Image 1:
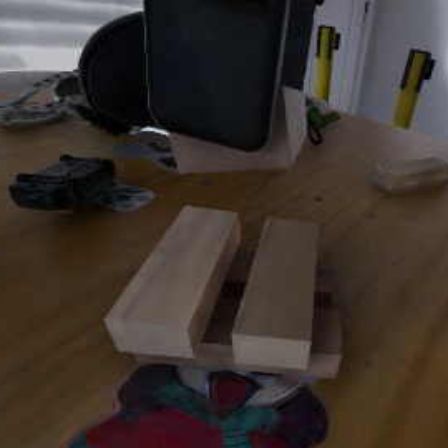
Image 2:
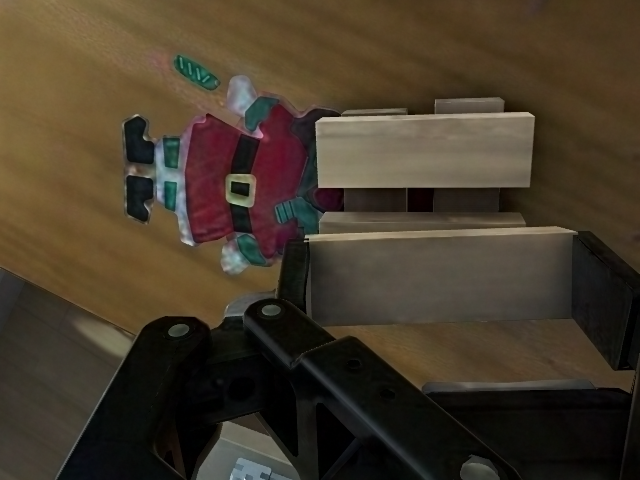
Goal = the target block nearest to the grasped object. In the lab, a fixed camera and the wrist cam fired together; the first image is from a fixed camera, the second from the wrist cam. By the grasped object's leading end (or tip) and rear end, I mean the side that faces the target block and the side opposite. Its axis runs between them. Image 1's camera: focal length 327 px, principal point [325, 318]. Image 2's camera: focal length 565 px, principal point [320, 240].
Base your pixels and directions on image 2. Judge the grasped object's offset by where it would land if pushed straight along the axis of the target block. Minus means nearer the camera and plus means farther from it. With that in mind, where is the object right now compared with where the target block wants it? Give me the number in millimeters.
-9 mm
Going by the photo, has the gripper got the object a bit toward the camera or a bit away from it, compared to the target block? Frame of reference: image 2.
A bit toward the camera, 9 mm.
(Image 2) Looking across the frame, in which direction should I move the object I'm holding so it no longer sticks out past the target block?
To the left.
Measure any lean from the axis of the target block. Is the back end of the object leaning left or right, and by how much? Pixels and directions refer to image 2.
Right, 10°
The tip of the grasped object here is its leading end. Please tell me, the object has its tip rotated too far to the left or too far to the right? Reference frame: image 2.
Too far to the left.
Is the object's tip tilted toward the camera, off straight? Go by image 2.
No.
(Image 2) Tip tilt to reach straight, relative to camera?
11° toward the camera.
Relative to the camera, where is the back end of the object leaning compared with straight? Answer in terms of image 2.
Toward the camera
